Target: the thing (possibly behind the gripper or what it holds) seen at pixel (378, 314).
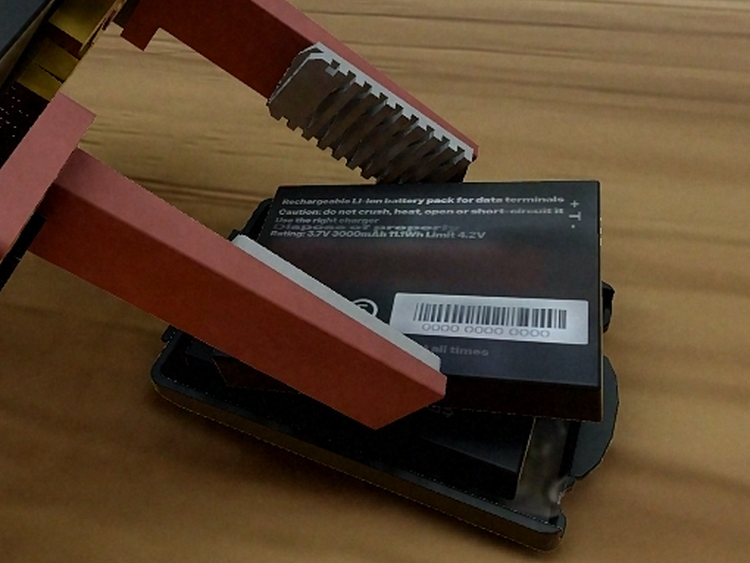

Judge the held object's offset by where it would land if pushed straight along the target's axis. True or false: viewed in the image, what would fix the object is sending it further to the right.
False

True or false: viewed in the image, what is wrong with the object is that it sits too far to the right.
True

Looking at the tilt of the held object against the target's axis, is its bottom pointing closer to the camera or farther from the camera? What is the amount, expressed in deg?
1.4° closer

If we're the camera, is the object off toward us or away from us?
toward us

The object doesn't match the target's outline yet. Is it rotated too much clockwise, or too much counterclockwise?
It's rotated too much counterclockwise.

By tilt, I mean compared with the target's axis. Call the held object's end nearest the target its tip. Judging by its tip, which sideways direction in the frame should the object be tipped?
Left

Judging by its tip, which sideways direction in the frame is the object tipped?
Right

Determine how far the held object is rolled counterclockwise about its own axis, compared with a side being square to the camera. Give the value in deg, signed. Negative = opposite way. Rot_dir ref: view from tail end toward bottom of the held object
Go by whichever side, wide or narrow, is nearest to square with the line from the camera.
-20.0

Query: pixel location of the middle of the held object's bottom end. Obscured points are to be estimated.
x=416, y=300

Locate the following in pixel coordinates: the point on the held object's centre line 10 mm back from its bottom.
x=407, y=267

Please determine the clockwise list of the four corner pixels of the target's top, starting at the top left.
x=279, y=199, x=574, y=274, x=520, y=478, x=180, y=354

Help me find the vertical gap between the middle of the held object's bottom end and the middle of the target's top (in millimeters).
6.4

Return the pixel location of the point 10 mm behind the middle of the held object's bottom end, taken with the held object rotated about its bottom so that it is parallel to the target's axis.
x=417, y=268

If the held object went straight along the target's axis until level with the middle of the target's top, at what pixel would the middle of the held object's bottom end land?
x=415, y=319
